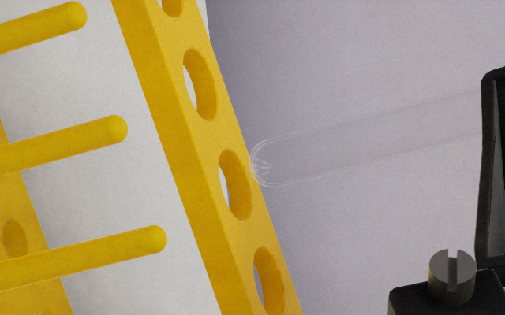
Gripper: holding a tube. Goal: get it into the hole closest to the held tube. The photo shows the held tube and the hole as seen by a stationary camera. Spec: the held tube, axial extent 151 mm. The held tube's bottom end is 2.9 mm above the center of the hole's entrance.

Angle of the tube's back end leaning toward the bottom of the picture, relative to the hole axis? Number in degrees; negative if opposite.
0

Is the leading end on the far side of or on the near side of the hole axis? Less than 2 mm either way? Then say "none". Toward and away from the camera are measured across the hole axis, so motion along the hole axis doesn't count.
Far side

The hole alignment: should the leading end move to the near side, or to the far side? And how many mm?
Near side, 8.2 mm

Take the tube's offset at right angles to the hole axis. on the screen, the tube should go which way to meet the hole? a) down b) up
a

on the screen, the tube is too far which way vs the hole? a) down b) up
b
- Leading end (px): (251, 168)
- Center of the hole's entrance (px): (235, 184)
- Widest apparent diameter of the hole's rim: 74 px
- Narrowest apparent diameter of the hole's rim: 27 px
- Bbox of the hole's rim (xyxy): [219, 149, 251, 221]
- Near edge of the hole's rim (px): (222, 188)
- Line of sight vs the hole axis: 68°
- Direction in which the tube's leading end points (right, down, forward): [-0.90, 0.23, 0.36]
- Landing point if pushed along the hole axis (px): (242, 171)
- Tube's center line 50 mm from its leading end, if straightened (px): (406, 128)
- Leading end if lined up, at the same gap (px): (244, 182)
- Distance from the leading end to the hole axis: 8.9 mm
